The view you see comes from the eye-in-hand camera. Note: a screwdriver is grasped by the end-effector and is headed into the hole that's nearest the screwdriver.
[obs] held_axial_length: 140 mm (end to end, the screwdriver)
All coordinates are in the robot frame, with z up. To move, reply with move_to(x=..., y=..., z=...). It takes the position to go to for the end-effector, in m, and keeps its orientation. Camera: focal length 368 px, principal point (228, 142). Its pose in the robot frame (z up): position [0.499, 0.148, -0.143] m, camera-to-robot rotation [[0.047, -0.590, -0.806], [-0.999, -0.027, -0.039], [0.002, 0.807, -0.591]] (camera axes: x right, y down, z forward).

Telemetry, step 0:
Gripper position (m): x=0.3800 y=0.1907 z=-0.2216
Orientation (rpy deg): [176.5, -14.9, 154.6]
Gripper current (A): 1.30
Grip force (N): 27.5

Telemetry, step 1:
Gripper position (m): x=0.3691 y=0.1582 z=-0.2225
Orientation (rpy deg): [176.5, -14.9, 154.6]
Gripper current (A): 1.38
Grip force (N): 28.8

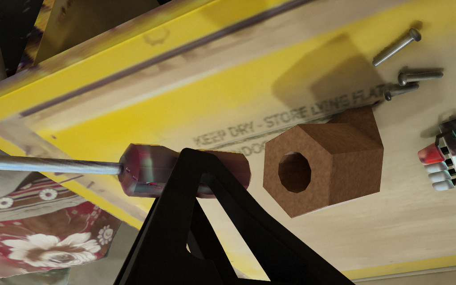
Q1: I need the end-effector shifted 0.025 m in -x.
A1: move_to(x=0.3441, y=0.1582, z=-0.2225)

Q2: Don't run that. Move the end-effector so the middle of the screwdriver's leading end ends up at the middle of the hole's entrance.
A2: move_to(x=0.3532, y=0.1306, z=-0.2348)
